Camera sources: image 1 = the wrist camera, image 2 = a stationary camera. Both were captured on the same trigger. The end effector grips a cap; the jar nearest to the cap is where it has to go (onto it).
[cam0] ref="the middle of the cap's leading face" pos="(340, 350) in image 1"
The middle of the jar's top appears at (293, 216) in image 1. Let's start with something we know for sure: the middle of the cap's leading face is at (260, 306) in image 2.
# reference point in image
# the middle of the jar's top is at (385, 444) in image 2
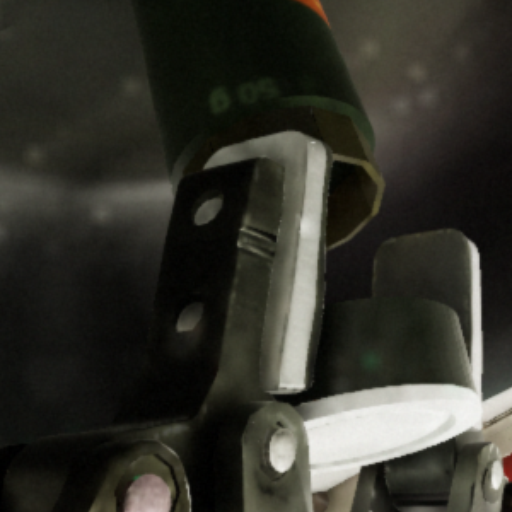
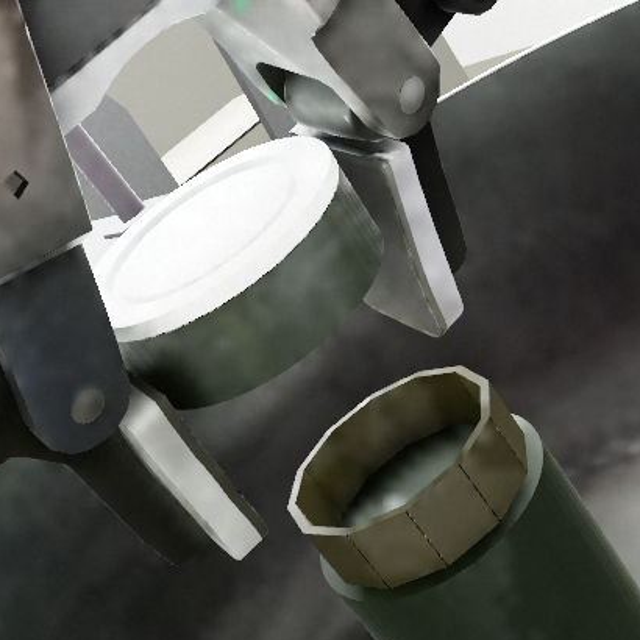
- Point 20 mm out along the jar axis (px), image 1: (323, 310)
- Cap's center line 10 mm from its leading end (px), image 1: (350, 411)
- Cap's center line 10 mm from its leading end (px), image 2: (220, 253)
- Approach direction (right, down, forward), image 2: [0.57, 0.75, 0.34]
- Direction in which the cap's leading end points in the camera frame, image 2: [0.52, 0.72, 0.47]
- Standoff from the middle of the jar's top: 28.8 mm
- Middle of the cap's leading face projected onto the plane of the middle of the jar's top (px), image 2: (372, 450)
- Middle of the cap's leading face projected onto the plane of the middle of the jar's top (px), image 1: (294, 208)

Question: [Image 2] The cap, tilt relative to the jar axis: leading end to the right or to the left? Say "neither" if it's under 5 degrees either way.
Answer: neither

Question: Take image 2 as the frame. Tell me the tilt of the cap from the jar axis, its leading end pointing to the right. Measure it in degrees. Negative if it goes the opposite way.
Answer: -1

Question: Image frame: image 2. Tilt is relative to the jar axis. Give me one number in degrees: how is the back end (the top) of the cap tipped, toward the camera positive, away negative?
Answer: +8°

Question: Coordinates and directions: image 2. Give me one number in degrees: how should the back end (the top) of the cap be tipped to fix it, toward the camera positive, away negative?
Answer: -8°

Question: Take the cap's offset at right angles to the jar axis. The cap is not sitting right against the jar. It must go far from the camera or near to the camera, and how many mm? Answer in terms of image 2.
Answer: Near to the camera, by 1.2 mm.

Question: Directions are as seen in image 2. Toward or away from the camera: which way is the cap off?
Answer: Away from the camera
